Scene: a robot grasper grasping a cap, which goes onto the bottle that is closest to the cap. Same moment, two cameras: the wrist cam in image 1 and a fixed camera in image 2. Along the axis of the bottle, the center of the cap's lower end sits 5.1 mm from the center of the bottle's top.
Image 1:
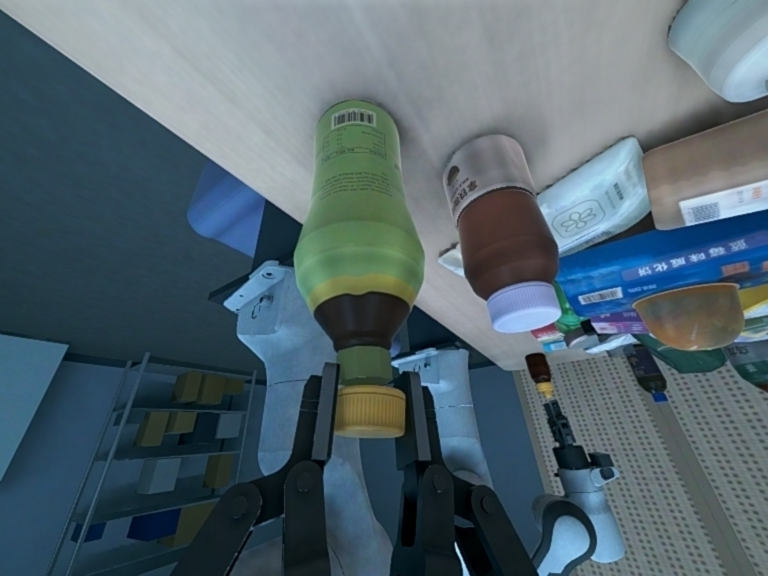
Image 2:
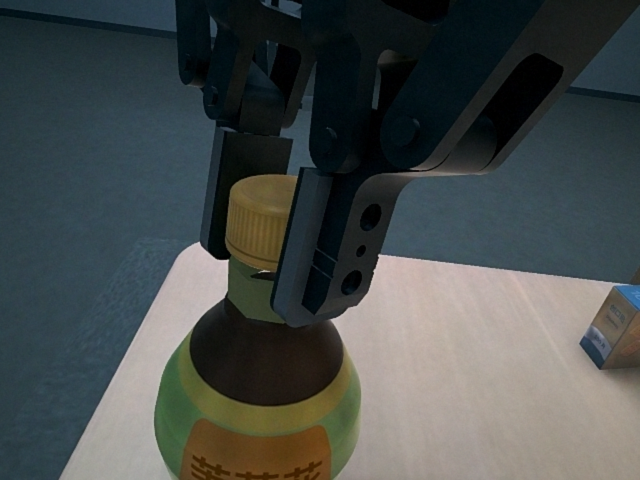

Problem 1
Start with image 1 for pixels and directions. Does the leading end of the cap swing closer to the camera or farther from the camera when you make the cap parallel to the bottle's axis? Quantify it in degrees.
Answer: 5.3° closer

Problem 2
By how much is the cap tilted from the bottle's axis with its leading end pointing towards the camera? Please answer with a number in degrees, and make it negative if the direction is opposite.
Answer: -5.3

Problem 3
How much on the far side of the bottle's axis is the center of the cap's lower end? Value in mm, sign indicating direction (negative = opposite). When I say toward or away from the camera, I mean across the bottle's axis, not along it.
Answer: 0

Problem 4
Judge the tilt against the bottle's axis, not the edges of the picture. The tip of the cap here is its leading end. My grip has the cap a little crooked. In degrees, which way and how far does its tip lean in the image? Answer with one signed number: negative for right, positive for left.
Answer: -4.7°

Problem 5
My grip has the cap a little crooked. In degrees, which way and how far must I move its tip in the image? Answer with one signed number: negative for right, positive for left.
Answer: 4.7°
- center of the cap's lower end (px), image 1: [369, 393]
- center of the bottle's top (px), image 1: [363, 382]
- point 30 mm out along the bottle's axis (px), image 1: [365, 458]
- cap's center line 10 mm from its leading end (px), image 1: [368, 417]
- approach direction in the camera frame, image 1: [-0.06, -0.88, 0.48]
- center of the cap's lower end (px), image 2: [283, 246]
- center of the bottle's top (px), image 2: [275, 257]
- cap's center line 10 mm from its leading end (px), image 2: [286, 213]
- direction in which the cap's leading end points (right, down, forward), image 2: [-0.12, 0.90, 0.42]
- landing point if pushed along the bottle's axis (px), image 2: [282, 261]
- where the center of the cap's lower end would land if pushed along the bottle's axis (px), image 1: [369, 381]

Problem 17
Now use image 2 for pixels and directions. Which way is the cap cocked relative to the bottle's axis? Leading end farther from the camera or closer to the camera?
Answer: closer

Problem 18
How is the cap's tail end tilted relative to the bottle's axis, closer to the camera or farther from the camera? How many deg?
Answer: 7.0° farther
